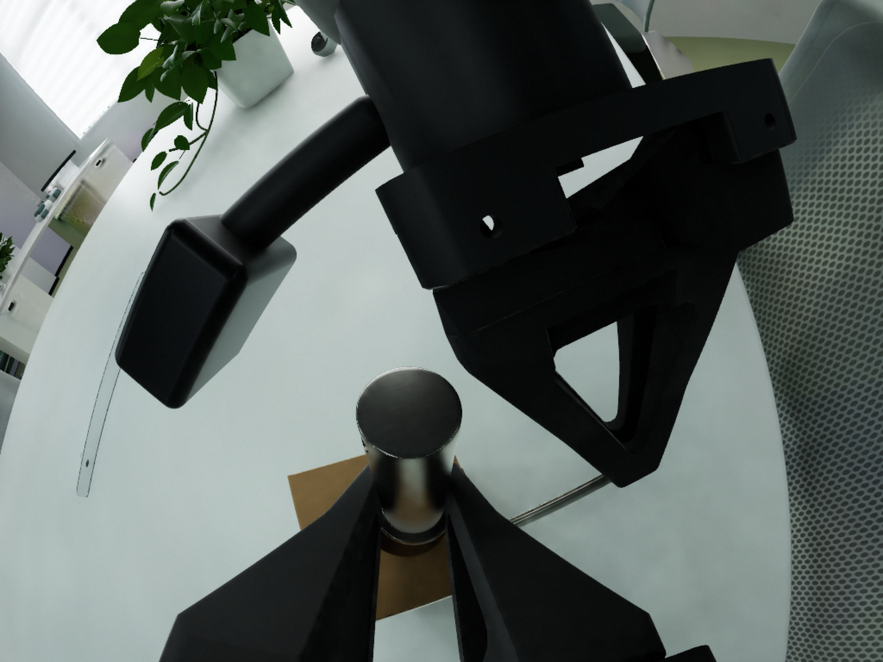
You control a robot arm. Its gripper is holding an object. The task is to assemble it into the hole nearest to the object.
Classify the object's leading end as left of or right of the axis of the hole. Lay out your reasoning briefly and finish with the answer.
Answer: Leading end at (413, 506), hole at (405, 515)
Gap along the axis ≈ 8.4 mm
Pushed straight in, it lands at (413, 513)
Its miss has a component of 7.4 px right
Scale that way ≈ 3.03 px/mm
Offset = 7.4 / 3.03 = 2.4 mm
Answer: Right
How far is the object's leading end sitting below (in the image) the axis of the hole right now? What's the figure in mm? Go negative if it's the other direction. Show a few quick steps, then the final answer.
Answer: Leading end at (413, 506), hole at (405, 515)
Gap along the axis ≈ 8.4 mm
Pushed straight in, it lands at (413, 513)
Its miss has a component of 2.1 px up in the image
Scale that way ≈ 2.84 px/mm
Offset = 2.1 / 2.84 = 0.7 mm
Answer: -0.7
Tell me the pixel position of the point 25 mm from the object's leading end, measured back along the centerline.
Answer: (412, 481)
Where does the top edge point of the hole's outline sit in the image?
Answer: (407, 475)
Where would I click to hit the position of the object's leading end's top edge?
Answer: (414, 470)
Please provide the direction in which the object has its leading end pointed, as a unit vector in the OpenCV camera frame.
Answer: [-0.05, 0.64, 0.76]
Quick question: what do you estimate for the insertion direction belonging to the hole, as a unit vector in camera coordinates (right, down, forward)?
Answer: [-0.05, 0.64, 0.76]
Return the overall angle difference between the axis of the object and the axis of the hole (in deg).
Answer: 0
